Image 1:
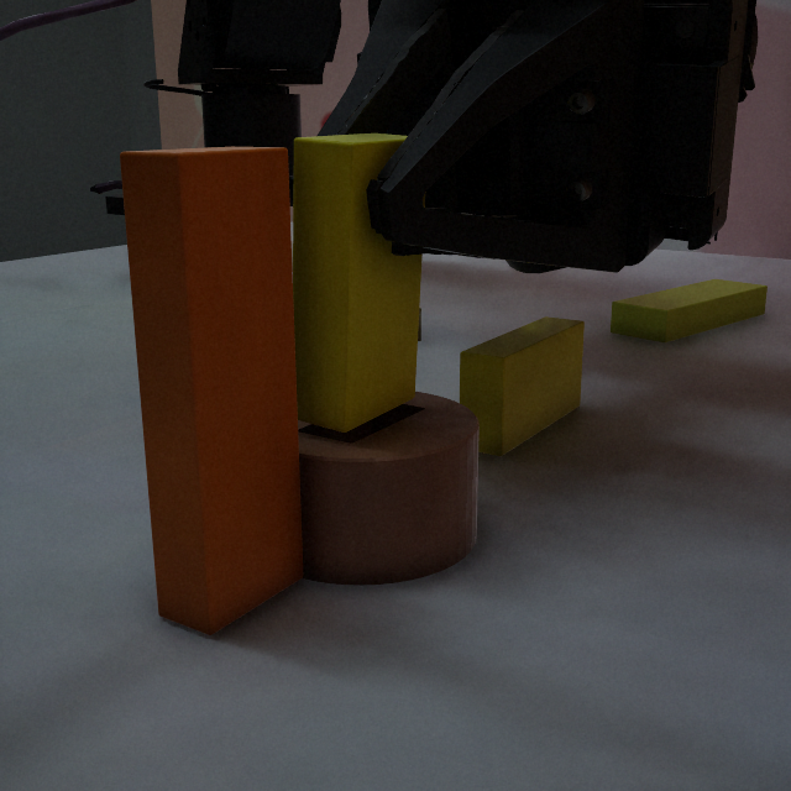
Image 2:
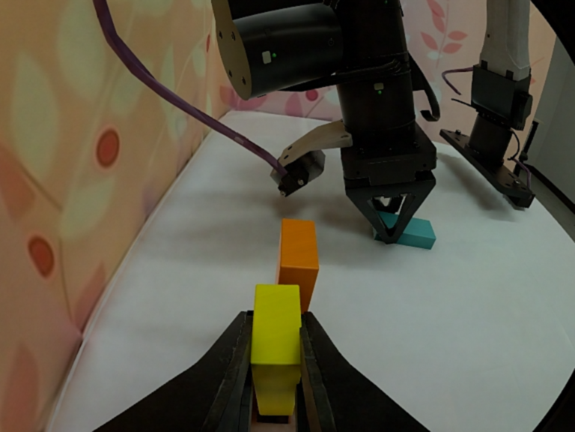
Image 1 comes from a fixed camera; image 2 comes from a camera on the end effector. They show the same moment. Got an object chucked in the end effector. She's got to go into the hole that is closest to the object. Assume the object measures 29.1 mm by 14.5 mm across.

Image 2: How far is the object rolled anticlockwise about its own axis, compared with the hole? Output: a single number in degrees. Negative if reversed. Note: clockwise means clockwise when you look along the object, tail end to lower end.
2
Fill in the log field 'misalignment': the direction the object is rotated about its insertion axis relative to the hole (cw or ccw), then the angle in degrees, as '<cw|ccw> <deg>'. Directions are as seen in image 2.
ccw 2
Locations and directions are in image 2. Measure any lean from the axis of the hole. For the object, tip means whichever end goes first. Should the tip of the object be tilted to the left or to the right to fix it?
The tip should be tilted to the left.
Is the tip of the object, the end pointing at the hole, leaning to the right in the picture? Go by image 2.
Yes
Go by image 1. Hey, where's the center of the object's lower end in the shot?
[355, 408]
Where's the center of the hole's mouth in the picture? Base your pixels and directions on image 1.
[363, 419]
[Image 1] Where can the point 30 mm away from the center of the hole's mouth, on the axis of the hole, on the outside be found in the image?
[361, 289]
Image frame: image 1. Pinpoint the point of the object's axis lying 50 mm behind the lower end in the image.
[362, 183]
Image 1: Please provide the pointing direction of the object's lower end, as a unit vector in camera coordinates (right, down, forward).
[-0.04, 0.94, 0.32]
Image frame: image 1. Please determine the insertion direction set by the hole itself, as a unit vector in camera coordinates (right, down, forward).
[0.00, 0.96, 0.28]
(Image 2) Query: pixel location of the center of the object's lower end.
[276, 386]
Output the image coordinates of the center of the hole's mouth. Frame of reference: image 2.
[274, 393]
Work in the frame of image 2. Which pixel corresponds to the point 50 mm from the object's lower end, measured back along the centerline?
[276, 335]
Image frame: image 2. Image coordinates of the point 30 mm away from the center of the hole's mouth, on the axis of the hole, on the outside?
[279, 371]
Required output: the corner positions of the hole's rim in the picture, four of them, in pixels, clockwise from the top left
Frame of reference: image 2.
[260, 364], [291, 366], [291, 424], [256, 422]
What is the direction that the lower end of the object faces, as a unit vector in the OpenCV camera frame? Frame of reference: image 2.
[-0.04, 0.81, 0.59]
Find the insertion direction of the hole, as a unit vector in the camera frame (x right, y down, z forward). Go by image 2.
[-0.10, 0.79, 0.60]
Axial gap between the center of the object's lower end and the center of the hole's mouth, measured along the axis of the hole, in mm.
3.2 mm
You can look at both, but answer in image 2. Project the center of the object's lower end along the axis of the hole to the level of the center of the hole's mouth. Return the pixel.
[275, 388]
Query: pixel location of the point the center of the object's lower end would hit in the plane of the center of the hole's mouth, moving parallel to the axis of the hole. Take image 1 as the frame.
[355, 421]
